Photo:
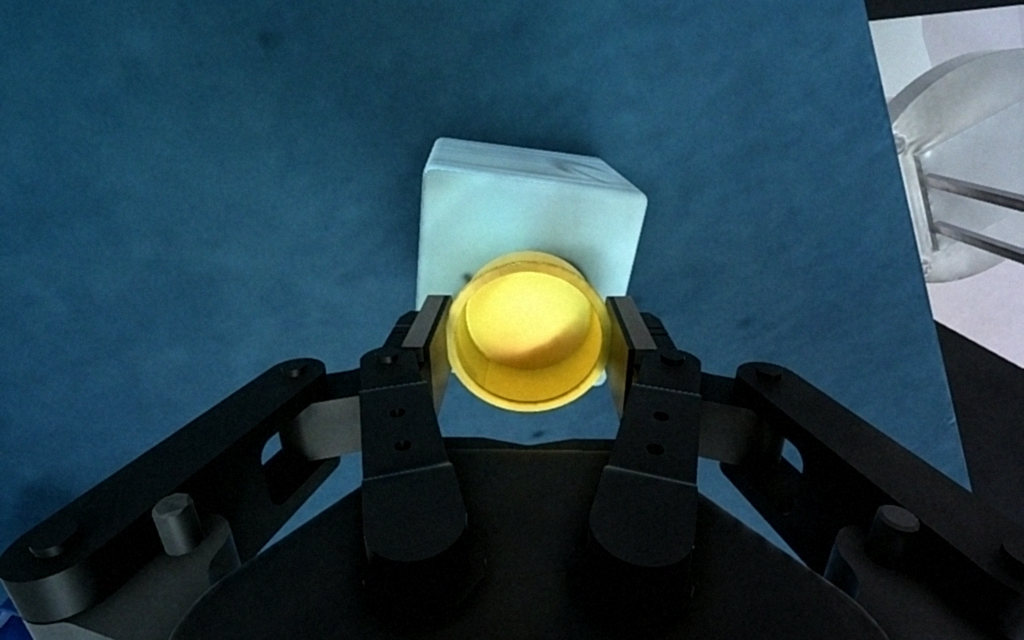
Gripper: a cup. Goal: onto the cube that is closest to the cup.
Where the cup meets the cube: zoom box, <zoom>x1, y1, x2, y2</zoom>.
<zoom>240, 90, 710, 560</zoom>
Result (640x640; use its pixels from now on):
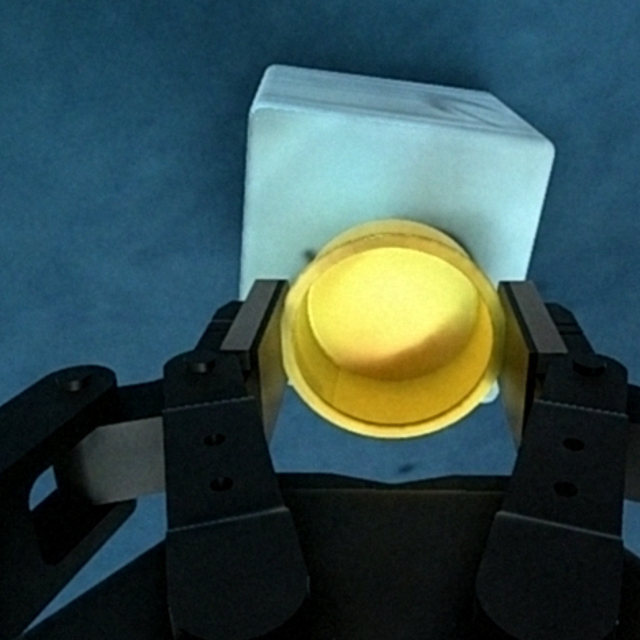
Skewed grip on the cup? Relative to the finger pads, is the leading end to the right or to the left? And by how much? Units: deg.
0 deg
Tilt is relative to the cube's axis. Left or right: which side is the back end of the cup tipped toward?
Left
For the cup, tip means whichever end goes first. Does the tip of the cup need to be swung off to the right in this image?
No.
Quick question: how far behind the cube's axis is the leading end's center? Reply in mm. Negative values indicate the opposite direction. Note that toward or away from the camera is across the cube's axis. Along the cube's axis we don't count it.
3.3
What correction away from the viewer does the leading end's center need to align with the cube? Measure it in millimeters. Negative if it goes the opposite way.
-3.3
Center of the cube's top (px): [387, 271]
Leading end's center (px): [392, 305]
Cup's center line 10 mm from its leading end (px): [392, 324]
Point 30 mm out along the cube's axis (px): [400, 328]
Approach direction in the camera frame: [-0.07, -0.43, 0.90]
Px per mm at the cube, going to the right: 4.1
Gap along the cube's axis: 11.9 mm
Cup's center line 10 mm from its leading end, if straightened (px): [396, 324]
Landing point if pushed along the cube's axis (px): [387, 284]
